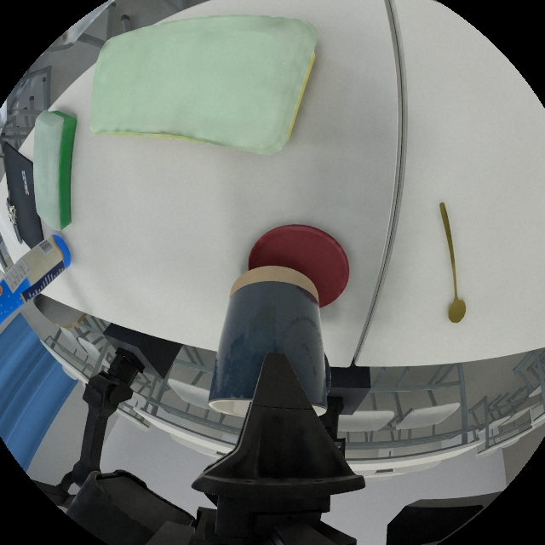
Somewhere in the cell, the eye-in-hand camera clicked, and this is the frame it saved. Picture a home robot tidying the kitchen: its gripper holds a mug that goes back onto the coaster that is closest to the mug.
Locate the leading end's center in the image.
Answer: [274, 295]
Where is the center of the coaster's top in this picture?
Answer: [297, 274]
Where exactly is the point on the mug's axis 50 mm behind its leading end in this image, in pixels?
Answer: [271, 345]
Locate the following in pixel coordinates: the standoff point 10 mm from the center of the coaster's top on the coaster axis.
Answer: [296, 281]
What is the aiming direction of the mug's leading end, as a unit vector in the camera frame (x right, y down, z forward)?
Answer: [0.05, -0.69, 0.72]
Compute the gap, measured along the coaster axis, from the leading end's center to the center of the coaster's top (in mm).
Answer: 9.3 mm
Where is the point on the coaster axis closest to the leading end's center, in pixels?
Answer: [296, 280]
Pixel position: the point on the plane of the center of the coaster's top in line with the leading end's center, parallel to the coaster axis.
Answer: [276, 288]
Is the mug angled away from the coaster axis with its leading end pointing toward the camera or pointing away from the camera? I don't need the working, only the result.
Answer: Toward
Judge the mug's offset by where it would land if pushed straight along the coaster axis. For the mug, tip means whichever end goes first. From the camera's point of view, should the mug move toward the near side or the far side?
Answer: Toward the near side.
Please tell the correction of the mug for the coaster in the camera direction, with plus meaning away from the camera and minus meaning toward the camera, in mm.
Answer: -22.2 mm
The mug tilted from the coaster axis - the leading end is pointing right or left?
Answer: Left
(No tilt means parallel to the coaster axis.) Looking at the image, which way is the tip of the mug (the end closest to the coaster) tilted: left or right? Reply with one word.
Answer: left
